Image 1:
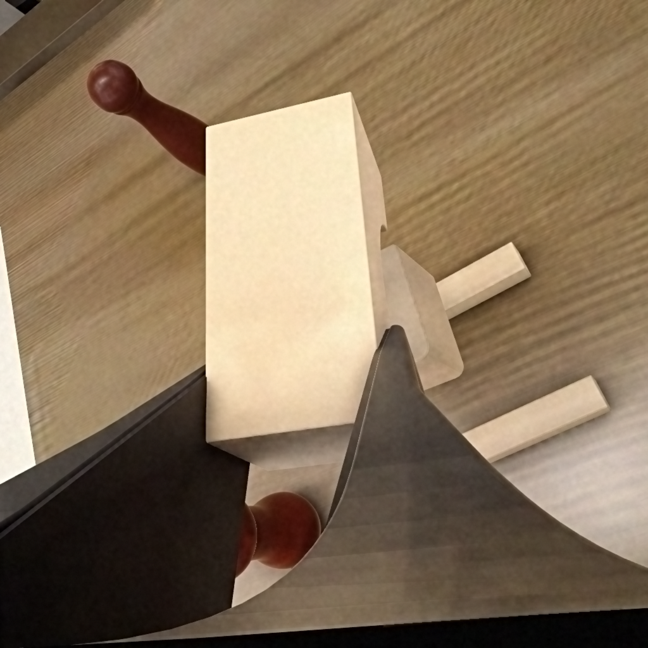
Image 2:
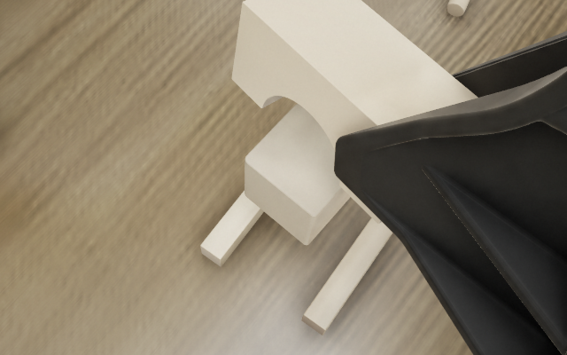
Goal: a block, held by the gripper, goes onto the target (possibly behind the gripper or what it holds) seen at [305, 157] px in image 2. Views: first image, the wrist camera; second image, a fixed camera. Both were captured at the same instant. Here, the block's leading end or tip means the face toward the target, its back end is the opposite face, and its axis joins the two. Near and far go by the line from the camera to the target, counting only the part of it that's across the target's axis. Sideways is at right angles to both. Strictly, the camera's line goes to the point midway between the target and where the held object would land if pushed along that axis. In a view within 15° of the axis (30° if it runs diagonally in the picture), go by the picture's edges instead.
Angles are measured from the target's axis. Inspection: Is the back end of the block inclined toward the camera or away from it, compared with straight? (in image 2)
The back end is inclined 14° away from the camera.

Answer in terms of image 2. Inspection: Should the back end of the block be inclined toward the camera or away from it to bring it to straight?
The back end should be inclined 14° toward the camera.

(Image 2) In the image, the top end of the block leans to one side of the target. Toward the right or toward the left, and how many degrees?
Toward the right, 3°

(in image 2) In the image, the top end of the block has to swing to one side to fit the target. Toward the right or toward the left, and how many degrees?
Toward the left, 3°

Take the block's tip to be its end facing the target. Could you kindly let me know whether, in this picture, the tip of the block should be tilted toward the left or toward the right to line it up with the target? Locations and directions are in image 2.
The tip should be tilted toward the right.

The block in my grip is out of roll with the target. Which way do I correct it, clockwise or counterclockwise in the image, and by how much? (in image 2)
Counterclockwise, by 10°.

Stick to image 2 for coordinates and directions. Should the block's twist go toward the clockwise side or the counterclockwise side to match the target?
counterclockwise

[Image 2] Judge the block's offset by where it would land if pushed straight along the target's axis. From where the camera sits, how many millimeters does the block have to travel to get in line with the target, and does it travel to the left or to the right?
7.0 mm, to the left

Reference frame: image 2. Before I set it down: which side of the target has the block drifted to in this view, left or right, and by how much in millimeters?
Right, 7.0 millimeters

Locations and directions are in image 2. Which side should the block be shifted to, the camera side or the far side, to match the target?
The far side, 0.8 mm.

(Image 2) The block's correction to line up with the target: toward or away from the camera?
Away

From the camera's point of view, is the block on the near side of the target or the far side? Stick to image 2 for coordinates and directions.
The near side.
